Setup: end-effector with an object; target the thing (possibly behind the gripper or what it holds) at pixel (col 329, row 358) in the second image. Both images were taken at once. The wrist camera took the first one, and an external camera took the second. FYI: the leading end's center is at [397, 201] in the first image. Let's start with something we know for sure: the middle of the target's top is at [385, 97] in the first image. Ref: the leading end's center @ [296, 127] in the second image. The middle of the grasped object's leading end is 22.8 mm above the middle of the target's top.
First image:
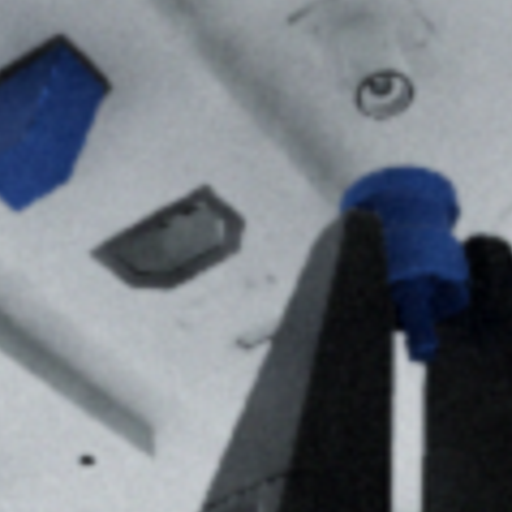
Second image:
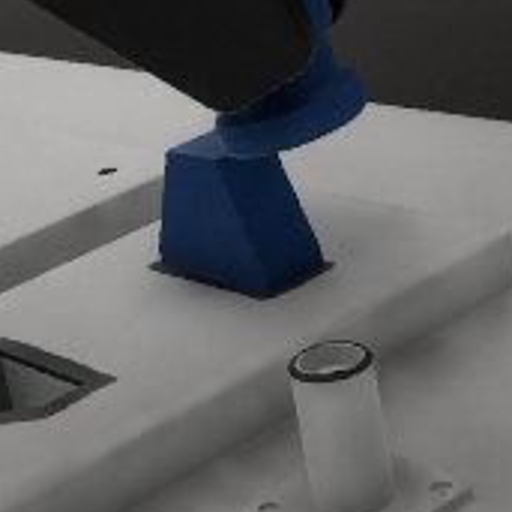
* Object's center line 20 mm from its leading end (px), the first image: [421, 338]
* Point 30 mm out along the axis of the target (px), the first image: [435, 245]
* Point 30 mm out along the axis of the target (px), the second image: [278, 65]
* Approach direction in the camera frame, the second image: [0.19, 0.93, 0.32]
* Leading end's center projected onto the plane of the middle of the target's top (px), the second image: [334, 343]
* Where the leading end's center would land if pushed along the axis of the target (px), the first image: [363, 92]
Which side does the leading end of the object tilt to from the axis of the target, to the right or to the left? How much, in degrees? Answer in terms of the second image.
Right, 10 degrees
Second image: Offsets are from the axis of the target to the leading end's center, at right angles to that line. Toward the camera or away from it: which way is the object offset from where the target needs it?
Away
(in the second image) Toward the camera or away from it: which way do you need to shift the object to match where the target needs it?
Toward
